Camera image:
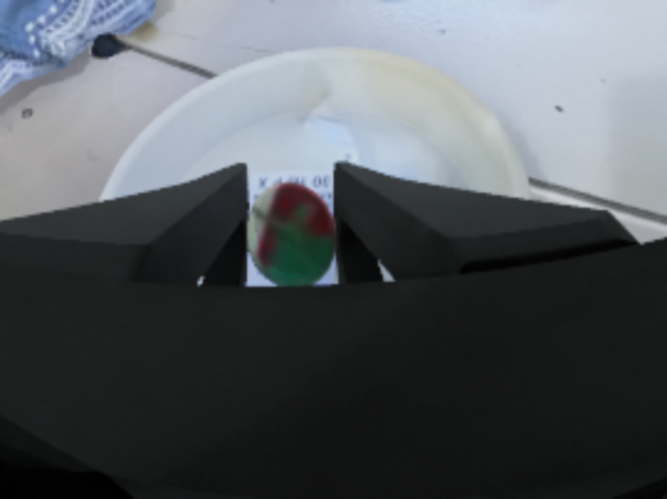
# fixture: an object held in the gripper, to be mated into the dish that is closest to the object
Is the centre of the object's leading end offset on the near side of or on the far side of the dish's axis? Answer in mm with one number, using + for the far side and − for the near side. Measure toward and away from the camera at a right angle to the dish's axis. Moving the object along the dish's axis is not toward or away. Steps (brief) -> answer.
Bottom at (291, 240), dish at (296, 201)
Gap along the axis ≈ 3.2 mm
Pushed straight in, it lands at (294, 247)
Its miss has a component of 41.7 px to the near side
Scale that way ≈ 3.58 px/mm
Offset = 41.7 / 3.58 = 11.6 mm
Final answer: -11.6

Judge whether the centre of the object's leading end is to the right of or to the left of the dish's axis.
left

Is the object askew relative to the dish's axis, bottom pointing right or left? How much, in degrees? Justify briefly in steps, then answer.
Bottom at (291, 240)
10 mm back along its center line: (290, 223)
If it were straight, that would be at (281, 218)
The difference has a component of 7.2 px right
At about 4.89 px/mm, that's 7.2 / 4.89 = 1.5 mm
Its tail end leans asin(1.5 / 10) = 9° that way, so its bottom points left
Final answer: 9° left

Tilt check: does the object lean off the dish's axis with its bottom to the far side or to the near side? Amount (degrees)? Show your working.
Bottom at (291, 240)
10 mm back along its center line: (290, 223)
If it were straight, that would be at (281, 218)
The difference has a component of 7.4 px to the near side
At about 4.01 px/mm, that's 7.4 / 4.01 = 1.8 mm
Its tail end leans asin(1.8 / 10) = 10° that way, so its bottom points to the far side
Final answer: 10° to the far side

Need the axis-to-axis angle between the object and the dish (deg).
14
